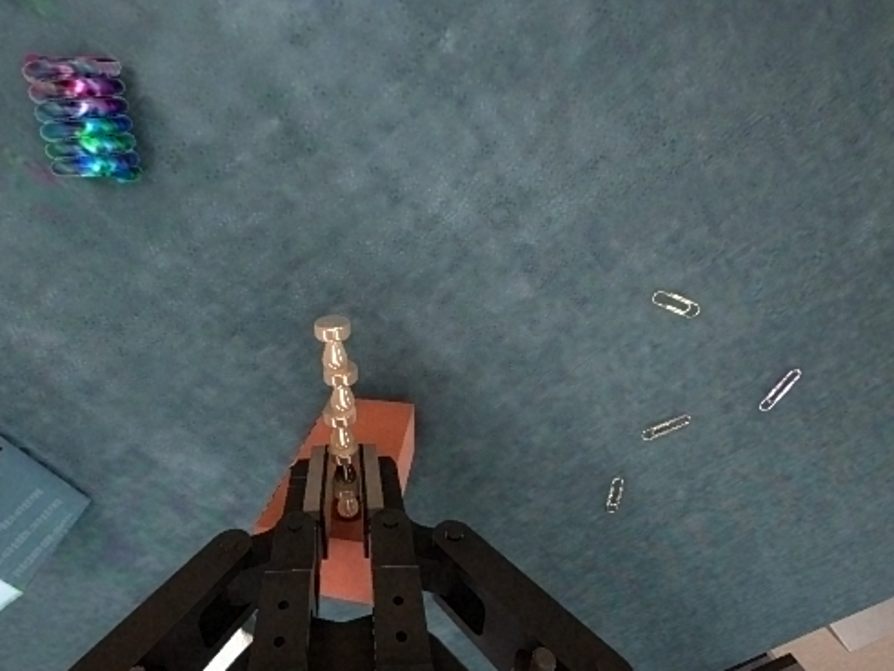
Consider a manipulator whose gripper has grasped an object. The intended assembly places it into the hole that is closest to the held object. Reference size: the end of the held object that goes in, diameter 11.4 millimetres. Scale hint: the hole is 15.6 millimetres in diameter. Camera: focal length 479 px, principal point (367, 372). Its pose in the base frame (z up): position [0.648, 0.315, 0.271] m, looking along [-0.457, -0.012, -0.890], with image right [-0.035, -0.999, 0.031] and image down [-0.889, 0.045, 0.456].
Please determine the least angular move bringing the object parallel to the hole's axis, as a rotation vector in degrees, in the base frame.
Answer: [0, 2, 0]
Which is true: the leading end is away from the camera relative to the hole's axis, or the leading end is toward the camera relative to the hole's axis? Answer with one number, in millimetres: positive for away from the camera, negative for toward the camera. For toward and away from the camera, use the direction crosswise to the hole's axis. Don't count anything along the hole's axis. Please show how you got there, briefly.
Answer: Leading end at (348, 512), hole at (348, 507)
Gap along the axis ≈ 0.2 mm
Pushed straight in, it lands at (348, 512)
Its miss has a component of 5.0 px toward the camera
Scale that way ≈ 1.76 px/mm
Offset = 5.0 / 1.76 = 2.8 mm
So: -2.8
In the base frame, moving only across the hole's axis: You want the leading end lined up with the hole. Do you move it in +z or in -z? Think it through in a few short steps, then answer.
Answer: Move right ≈ 0.3 mm, along [0.00, -1.00, -0.05]
Move away from the camera ≈ 2.8 mm, along [0.00, 0.05, -1.00]
z: 0.3 × -0.05 + 2.8 × -1.0 = -2.8 mm
So: -z
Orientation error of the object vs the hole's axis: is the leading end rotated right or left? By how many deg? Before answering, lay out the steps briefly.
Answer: Leading end at (348, 512)
50 mm back along its center line: (339, 407)
If it were straight, that would be at (340, 405)
The difference has a component of 1.1 px left
At about 2.85 px/mm, that's 1.1 / 2.85 = 0.4 mm
Its back end leans asin(0.4 / 50) = 0° that way
So: 0°
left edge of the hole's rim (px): (329, 509)
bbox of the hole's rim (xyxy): [329, 494, 368, 521]
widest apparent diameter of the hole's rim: 38 px
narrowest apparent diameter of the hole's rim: 27 px
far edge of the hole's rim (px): (347, 494)
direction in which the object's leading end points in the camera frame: [0.04, 0.88, 0.48]
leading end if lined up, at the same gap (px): (348, 507)
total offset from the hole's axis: 2.9 mm
